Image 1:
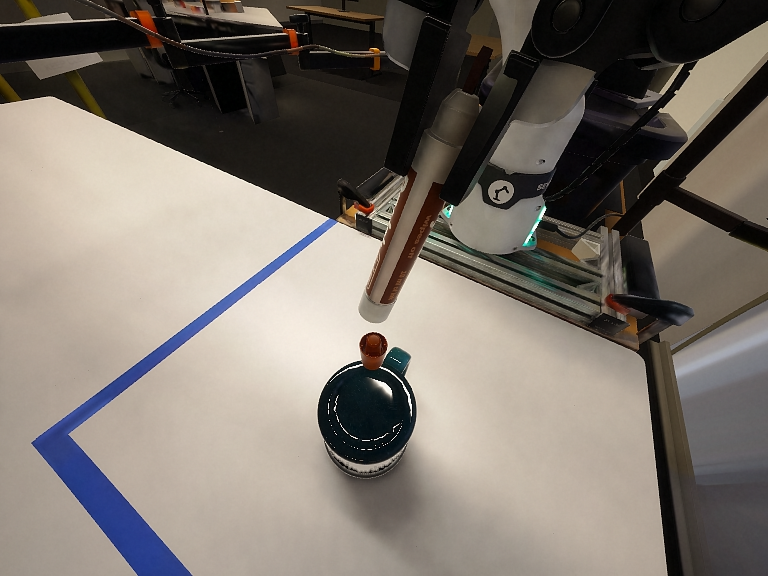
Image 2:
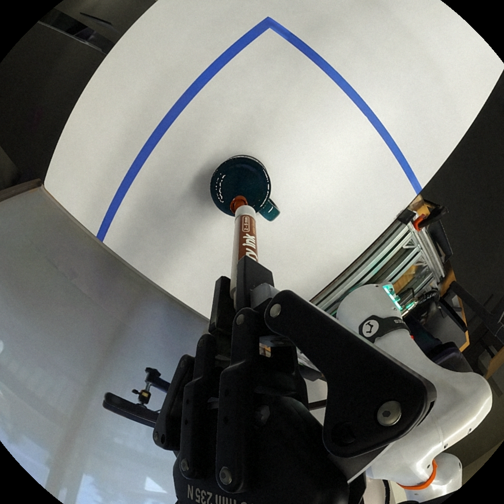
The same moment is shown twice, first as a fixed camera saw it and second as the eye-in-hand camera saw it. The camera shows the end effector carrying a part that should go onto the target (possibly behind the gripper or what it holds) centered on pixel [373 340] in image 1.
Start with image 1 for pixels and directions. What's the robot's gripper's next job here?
Swing the part's tail end 12.3 degrees to the left and 3.5 degrees toward the viewer, pivoting on its leading end. Shift the part 1.6 mm to the right and 6.6 mm toward the viewer. Then push it straight on.
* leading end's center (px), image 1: (373, 310)
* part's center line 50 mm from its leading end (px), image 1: (403, 241)
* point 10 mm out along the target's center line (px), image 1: (374, 331)
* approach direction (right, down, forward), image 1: [-0.07, 0.64, 0.76]
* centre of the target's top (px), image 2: (238, 208)
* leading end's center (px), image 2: (245, 214)
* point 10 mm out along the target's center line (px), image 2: (238, 210)
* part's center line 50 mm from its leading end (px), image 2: (245, 248)
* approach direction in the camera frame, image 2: [-0.01, -0.43, 0.90]
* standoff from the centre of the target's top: 22.0 mm
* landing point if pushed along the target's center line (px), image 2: (245, 208)
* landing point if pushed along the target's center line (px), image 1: (372, 330)
